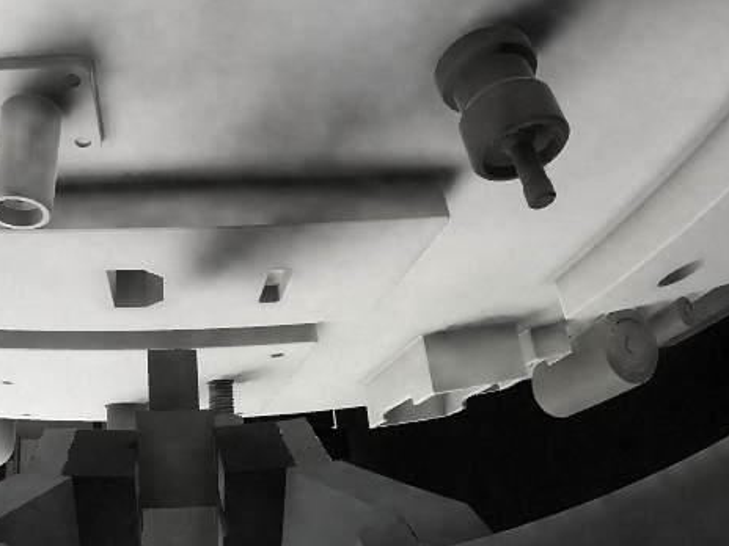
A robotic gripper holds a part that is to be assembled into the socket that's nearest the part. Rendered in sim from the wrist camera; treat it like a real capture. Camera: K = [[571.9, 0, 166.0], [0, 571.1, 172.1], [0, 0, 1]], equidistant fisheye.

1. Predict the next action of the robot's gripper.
Swing the part's back end 10° nearer to the camera, pivoting on its leading end. Move the part 6.2 mm to the left and 3.2 mm further from the camera. Then guide it straight in.
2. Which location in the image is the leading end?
(171,354)
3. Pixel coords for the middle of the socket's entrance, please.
(136,290)
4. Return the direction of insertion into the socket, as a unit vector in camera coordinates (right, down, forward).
[-0.03, -0.83, 0.56]
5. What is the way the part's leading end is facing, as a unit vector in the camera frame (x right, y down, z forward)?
[-0.03, -0.91, 0.42]
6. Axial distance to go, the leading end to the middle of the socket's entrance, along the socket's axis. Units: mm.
13.8 mm
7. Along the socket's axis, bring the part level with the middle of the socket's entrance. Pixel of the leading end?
(169,283)
